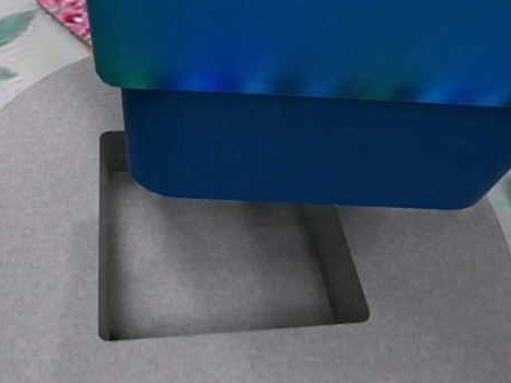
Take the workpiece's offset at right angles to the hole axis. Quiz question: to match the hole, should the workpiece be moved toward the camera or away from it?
Toward it
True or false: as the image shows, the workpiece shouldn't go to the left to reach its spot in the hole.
False
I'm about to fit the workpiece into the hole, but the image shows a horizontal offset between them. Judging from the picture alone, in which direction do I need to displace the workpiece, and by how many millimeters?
Left, 7.0 mm.
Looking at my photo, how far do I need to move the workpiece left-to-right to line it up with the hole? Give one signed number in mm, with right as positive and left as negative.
-7.0 mm
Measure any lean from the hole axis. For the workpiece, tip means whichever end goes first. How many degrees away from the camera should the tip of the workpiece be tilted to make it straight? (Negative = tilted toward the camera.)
9°
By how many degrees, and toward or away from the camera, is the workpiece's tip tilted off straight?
9 degrees, toward the camera.
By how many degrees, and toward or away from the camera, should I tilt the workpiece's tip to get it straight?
9 degrees, away from the camera.
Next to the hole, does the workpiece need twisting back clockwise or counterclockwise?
counterclockwise
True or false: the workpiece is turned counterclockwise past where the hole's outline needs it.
False
